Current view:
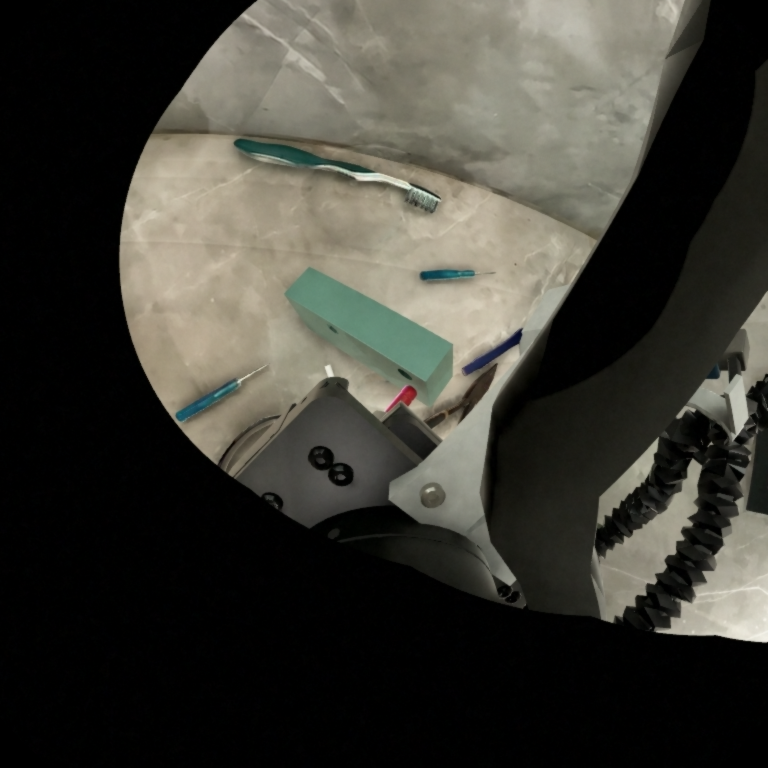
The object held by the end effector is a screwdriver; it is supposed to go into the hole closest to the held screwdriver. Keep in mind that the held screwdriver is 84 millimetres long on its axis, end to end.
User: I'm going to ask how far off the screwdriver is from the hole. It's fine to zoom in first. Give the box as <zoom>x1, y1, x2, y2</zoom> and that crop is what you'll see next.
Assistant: <zoom>350, 340, 450, 440</zoom>
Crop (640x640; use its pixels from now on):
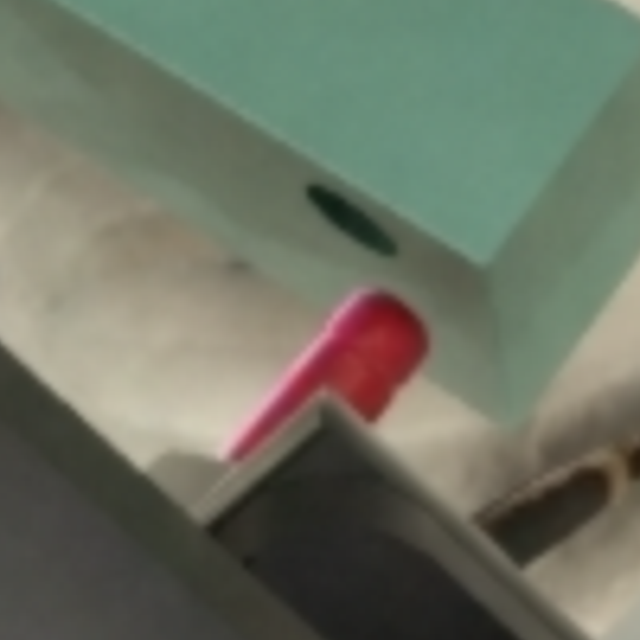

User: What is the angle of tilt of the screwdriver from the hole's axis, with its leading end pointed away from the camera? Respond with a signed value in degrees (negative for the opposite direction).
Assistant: -4

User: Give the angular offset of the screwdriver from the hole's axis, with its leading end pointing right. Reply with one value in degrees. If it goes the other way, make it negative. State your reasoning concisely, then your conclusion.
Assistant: Leading end at [406, 305]
10 mm back along its center line: [331, 397]
If it were straight, that would be at [336, 399]
The difference has a component of 4.9 px left
At about 12.13 px/mm, that's 4.9 / 12.13 = 0.4 mm
Its back end leans asin(0.4 / 10) = 2° that way, so its leading end points right
So: 2

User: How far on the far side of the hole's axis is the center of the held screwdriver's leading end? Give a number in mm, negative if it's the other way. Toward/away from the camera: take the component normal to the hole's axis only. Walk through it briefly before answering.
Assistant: Leading end at [406, 305], hole at [351, 220]
Gap along the axis ≈ 3.5 mm
Pushed straight in, it lands at [431, 272]
Its miss has a component of 6.9 px towards the camera
Scale that way ≈ 2.97 px/mm
Offset = 6.9 / 2.97 = 2.3 mm
So: -2.3

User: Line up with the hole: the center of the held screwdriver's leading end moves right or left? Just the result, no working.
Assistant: left

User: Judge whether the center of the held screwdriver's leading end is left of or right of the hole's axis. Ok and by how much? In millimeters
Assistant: right, 8.0 mm

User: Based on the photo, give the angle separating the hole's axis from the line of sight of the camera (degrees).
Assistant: 76 degrees

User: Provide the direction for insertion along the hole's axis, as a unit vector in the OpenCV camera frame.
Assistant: [0.60, -0.78, 0.19]

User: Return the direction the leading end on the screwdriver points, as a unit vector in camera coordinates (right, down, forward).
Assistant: [0.63, -0.76, 0.12]

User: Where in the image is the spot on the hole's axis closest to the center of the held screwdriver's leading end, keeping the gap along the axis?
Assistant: [326, 252]
